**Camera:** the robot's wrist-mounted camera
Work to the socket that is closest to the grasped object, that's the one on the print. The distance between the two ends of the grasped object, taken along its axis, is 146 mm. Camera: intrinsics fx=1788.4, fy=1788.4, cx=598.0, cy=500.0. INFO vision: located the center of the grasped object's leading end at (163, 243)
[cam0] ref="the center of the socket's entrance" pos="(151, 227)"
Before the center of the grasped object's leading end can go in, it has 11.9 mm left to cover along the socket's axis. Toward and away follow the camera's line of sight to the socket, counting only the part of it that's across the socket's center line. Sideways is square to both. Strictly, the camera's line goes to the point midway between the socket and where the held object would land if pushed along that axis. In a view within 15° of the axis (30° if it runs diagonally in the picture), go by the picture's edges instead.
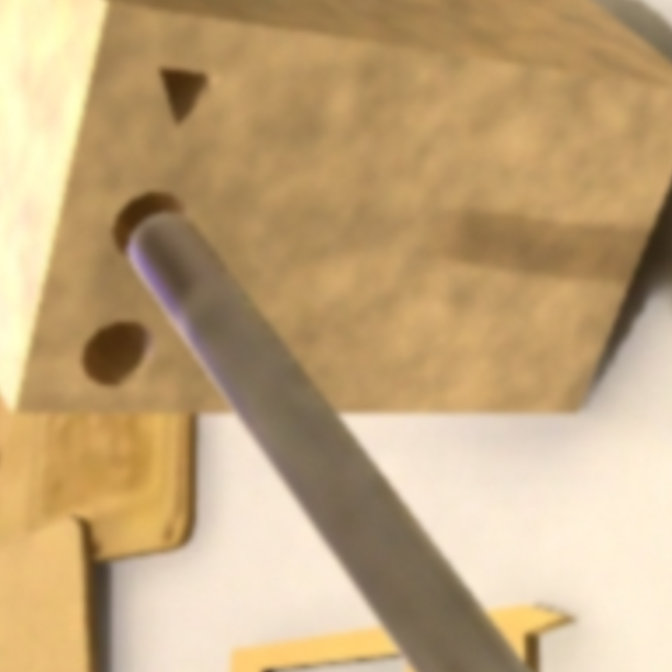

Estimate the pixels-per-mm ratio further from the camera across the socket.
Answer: 7.3

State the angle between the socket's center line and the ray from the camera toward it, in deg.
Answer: 36°

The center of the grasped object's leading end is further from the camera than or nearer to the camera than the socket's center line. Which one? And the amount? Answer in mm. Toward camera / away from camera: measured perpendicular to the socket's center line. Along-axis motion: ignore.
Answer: nearer, 5.9 mm

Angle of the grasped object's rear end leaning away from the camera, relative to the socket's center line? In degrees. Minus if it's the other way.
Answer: 1

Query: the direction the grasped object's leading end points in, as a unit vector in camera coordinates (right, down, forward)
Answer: [-0.51, -0.60, 0.62]

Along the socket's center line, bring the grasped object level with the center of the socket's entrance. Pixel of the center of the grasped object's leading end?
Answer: (124, 191)

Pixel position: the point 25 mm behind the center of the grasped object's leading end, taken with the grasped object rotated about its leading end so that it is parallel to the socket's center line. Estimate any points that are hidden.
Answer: (256, 368)

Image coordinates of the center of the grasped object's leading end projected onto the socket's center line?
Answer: (190, 279)
